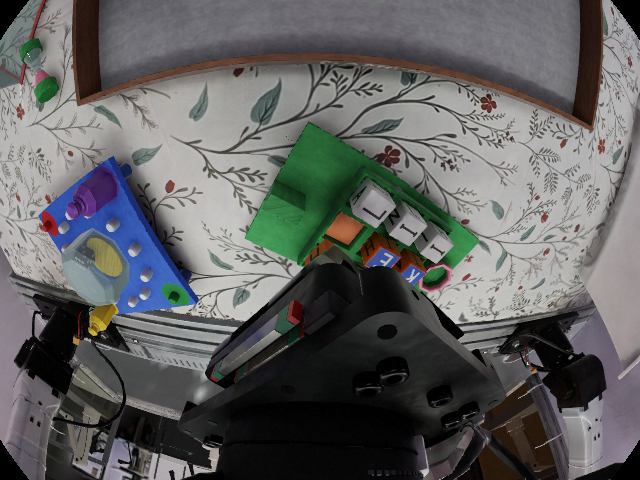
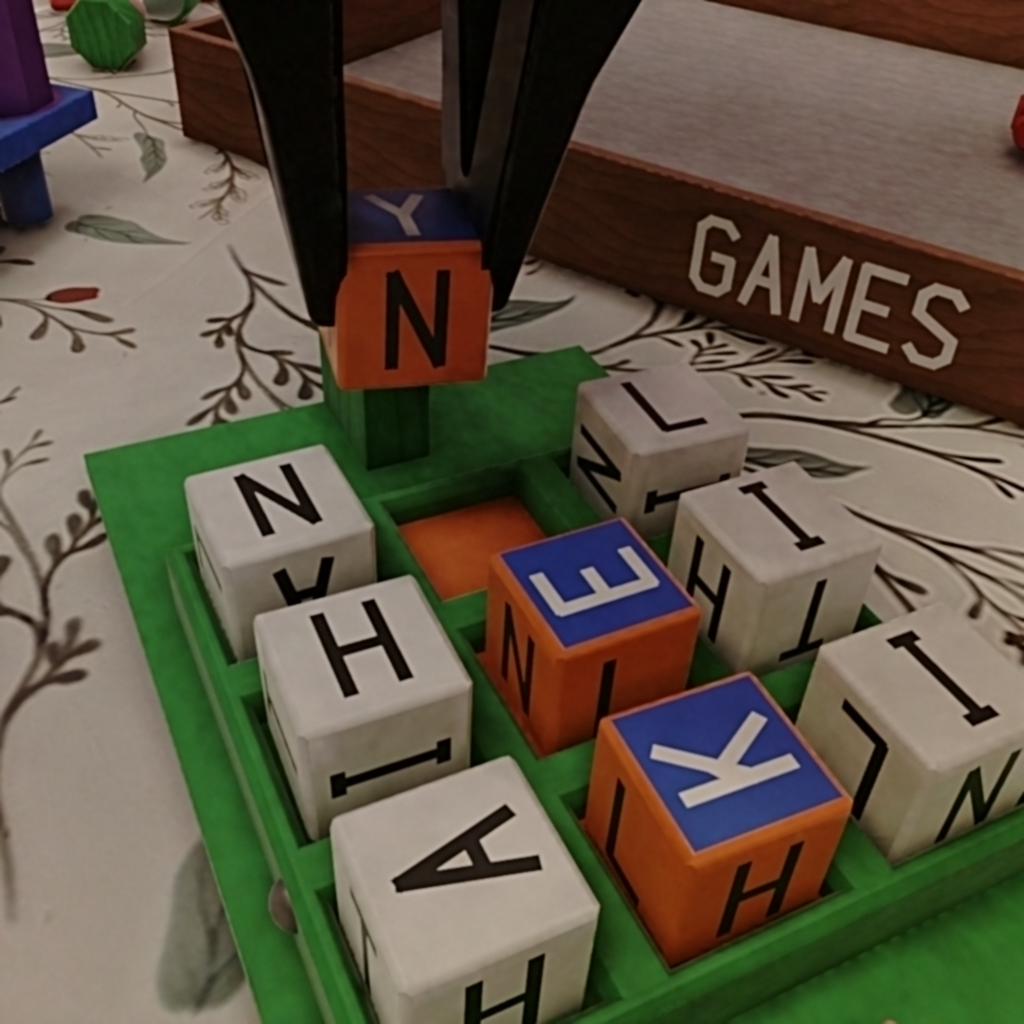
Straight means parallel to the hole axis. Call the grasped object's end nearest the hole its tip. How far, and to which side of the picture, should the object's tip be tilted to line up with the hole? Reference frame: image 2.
2.4° to the right
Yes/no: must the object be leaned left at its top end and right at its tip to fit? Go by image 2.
yes
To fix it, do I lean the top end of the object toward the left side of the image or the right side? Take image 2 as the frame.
Left side
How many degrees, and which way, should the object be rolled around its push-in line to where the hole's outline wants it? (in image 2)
10.1° counterclockwise.
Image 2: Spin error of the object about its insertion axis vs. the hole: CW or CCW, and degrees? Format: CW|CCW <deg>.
CW 10.1
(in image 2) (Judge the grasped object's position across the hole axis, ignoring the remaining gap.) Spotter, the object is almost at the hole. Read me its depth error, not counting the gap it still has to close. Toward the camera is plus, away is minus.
-6.8 mm
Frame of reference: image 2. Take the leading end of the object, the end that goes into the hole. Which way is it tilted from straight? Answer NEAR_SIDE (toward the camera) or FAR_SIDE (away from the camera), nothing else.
NEAR_SIDE
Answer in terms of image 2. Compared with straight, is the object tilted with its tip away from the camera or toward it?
It's tilted with its tip toward the camera.
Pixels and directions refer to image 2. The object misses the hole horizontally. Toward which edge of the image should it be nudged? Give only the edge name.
right
